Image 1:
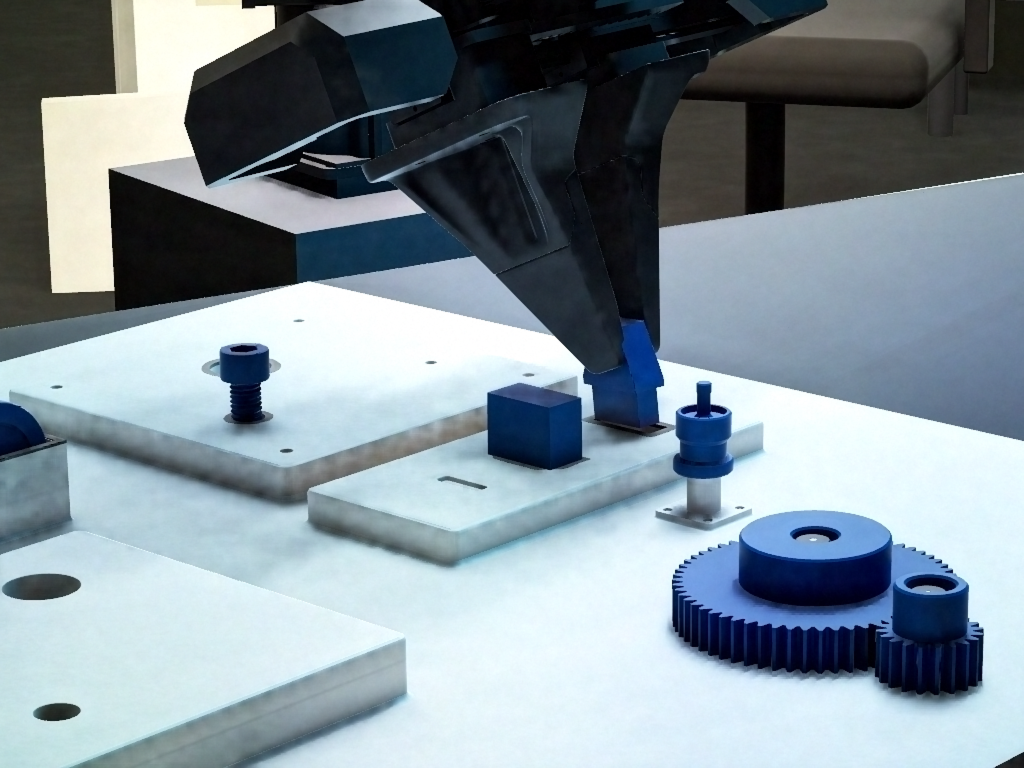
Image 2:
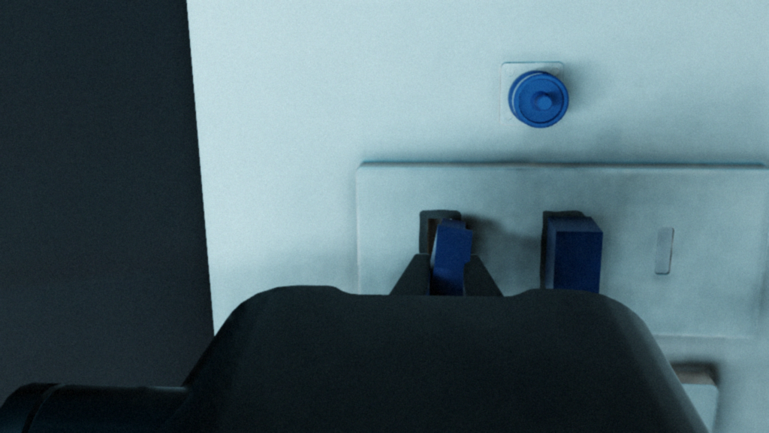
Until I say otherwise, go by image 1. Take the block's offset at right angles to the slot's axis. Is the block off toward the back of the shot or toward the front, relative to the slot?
Toward the front
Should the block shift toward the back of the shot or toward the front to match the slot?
Toward the back
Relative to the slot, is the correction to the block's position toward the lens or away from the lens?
Away from the lens
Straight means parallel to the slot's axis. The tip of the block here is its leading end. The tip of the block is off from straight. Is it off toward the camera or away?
toward
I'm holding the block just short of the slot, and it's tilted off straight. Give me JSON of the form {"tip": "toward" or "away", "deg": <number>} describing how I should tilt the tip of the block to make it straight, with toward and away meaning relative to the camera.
{"tip": "away", "deg": 2.8}
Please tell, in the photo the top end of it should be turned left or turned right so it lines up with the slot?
right
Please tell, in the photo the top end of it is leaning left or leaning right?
left
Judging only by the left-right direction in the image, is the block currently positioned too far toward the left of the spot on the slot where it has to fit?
Yes
